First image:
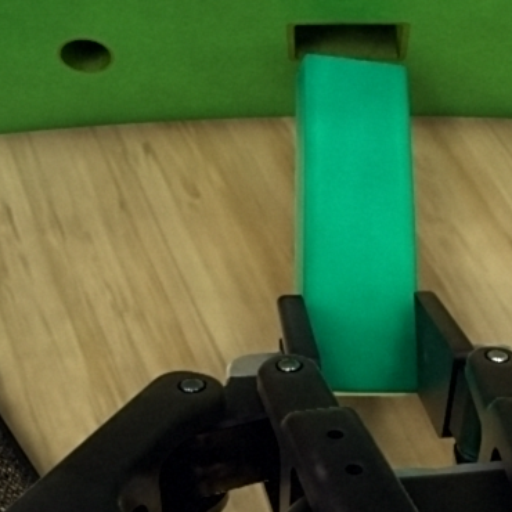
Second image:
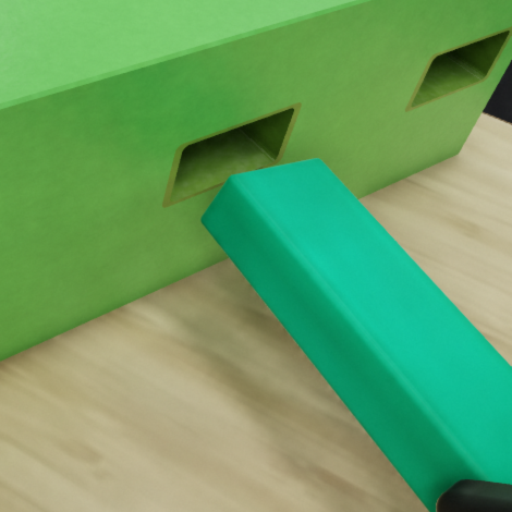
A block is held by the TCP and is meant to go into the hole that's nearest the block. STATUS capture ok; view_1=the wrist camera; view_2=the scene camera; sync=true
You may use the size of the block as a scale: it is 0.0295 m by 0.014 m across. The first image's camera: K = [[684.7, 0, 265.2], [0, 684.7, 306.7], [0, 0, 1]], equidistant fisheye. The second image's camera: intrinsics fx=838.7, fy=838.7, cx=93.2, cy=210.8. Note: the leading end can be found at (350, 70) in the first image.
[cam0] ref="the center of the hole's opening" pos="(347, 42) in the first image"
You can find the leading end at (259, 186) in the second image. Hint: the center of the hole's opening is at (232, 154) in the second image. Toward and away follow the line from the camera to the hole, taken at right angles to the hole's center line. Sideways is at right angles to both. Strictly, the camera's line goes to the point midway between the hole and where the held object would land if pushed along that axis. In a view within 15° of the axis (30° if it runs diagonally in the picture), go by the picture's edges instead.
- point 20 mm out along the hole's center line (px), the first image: (351, 97)
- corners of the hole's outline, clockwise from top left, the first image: (292, 25), (404, 24), (399, 59), (294, 59)
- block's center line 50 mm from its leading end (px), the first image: (354, 237)
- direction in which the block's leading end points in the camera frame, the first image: [0.02, -0.98, 0.18]
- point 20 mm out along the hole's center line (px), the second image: (296, 213)
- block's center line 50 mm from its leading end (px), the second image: (425, 380)
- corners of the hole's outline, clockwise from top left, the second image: (183, 146), (295, 106), (275, 161), (168, 203)
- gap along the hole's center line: 9.1 mm
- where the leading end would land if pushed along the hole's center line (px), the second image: (232, 160)
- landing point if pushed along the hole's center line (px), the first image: (349, 46)
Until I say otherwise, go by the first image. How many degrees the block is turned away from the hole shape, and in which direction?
13° clockwise
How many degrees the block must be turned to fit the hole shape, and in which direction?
13° counterclockwise
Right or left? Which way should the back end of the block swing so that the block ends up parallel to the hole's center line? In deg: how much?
right, 1°
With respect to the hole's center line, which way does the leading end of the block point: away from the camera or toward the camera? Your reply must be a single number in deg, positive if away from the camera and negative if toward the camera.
-8
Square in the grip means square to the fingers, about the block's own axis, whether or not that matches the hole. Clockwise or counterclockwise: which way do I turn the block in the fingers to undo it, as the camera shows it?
counterclockwise
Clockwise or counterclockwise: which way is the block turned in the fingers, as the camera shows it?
clockwise
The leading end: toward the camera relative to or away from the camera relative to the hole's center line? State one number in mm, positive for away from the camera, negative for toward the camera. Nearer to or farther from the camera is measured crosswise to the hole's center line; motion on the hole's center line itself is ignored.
1.9
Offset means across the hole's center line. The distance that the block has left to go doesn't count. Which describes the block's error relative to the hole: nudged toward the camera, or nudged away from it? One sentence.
It's nudged away from the camera.
